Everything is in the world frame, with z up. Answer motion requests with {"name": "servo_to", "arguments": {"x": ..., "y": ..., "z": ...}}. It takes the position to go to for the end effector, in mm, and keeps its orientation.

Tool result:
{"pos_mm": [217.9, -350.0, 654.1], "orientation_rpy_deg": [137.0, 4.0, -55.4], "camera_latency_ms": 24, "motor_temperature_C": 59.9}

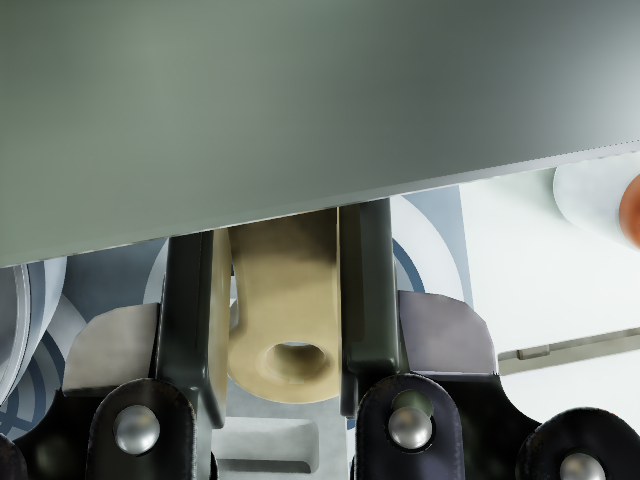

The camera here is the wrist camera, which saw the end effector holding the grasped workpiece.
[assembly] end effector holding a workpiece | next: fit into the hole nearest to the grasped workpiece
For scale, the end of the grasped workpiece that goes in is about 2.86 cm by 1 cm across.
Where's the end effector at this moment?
[217.9, -350.0, 654.1]
